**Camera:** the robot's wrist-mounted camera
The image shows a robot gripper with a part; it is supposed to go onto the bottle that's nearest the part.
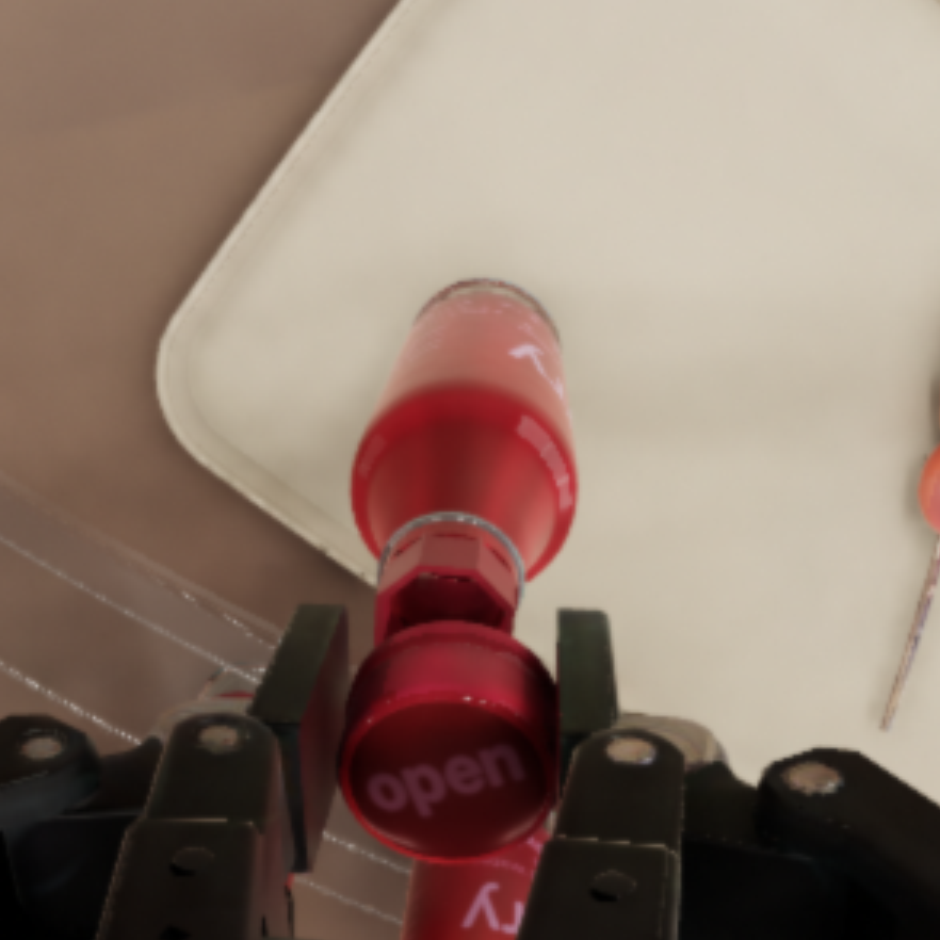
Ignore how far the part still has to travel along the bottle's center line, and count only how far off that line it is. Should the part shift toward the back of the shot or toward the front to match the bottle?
Toward the back
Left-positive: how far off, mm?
-3.2 mm
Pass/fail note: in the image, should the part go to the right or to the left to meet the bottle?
To the left
